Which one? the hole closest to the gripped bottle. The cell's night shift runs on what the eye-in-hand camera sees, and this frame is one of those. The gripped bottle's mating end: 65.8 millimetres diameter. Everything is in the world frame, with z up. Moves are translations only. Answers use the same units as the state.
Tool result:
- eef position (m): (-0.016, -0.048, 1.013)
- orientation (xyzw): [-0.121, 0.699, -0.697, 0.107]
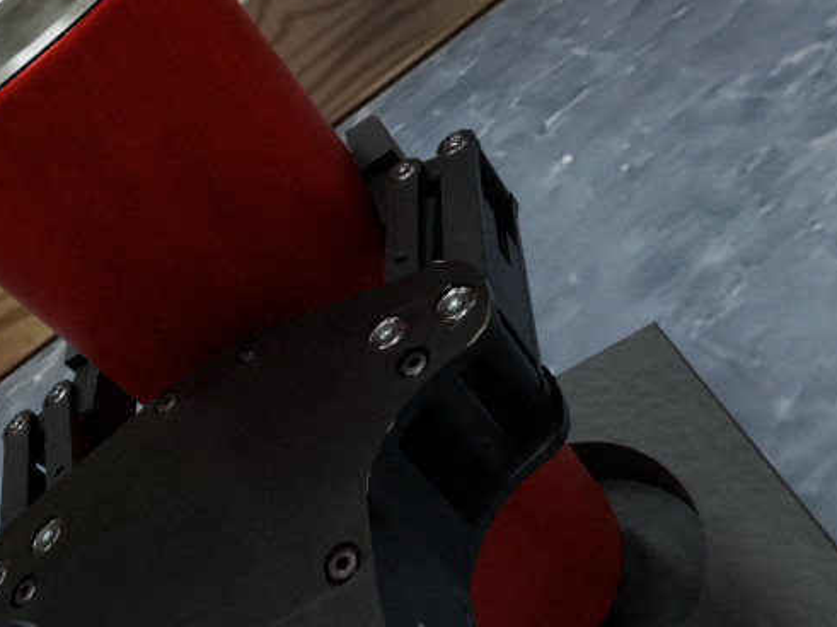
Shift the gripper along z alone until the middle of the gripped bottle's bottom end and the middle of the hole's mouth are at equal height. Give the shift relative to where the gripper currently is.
(0.000, 0.000, -0.003)
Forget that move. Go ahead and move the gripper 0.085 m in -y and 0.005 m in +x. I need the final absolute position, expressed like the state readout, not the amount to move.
(-0.011, -0.133, 1.013)
